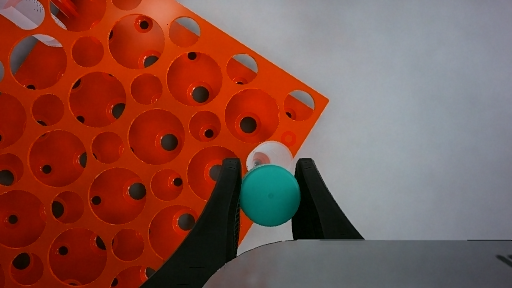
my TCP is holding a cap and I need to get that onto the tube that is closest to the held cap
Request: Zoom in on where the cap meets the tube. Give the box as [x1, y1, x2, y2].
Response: [170, 100, 340, 270]
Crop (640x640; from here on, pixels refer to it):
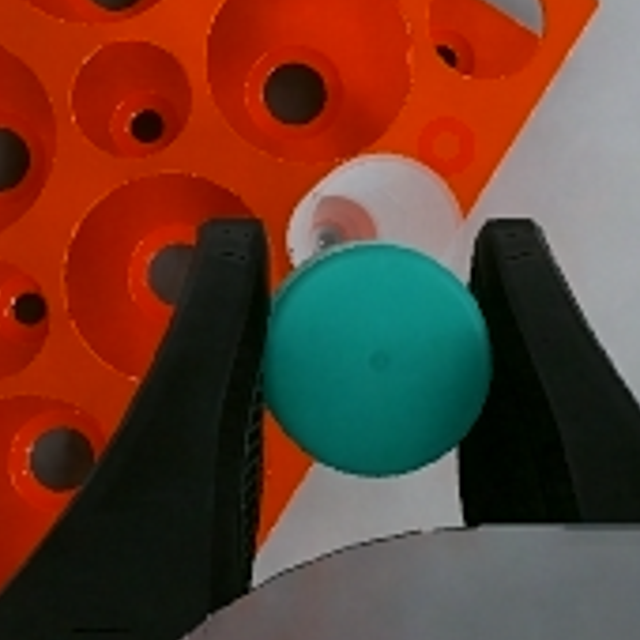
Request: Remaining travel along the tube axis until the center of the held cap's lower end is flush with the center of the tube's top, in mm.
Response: Can't tell exactly from nearly end-on: probably 12 to 30 mm. A look from the side would settle it.
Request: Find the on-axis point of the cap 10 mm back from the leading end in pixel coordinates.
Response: (377, 360)
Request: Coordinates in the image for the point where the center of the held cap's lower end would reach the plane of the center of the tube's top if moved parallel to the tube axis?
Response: (355, 345)
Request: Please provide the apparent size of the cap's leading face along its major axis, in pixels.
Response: 230 px
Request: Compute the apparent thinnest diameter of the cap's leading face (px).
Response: 227 px
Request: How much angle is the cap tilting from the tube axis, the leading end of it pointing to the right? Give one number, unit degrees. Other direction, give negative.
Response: 1
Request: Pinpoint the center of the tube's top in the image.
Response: (383, 234)
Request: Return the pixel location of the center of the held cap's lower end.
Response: (369, 354)
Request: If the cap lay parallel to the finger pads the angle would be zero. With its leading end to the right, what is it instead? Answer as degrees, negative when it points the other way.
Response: -1
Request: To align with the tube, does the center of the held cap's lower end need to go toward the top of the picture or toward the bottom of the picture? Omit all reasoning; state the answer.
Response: up
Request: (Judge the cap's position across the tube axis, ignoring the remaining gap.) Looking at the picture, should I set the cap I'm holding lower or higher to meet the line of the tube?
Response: higher
